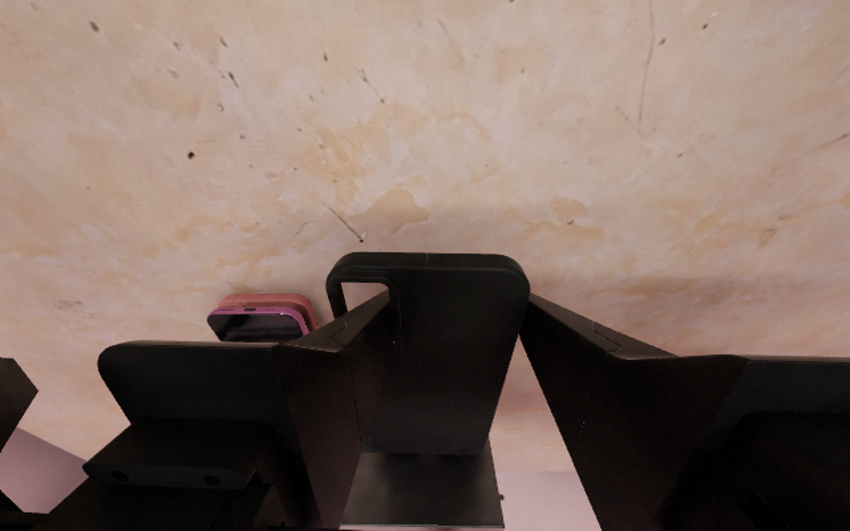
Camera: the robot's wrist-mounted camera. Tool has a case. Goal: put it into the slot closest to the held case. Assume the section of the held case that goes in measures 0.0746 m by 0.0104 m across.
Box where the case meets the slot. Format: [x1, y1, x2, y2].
[250, 160, 590, 500]
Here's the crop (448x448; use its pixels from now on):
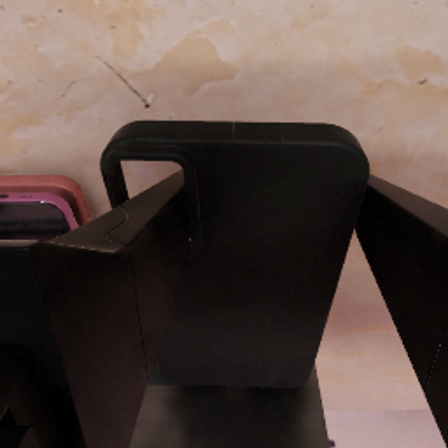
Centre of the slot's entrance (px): (190, 372)
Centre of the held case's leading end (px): (233, 374)
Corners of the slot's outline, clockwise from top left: (123, 359), (261, 359), (262, 386), (116, 385)
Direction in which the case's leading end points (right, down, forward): [0.01, 0.83, 0.55]
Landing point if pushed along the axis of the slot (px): (234, 379)

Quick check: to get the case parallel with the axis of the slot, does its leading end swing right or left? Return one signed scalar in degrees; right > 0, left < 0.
1.5

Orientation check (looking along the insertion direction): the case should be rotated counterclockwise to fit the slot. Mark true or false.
True

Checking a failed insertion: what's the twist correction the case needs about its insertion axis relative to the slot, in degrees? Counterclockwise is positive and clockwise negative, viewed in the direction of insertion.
1.7°

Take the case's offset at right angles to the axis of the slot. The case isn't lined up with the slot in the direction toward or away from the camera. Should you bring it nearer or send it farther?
Farther

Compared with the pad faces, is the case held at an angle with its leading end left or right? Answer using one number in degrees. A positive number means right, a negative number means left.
-0.2

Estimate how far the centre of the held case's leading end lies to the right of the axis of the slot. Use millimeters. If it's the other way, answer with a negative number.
22.0
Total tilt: 1.5°
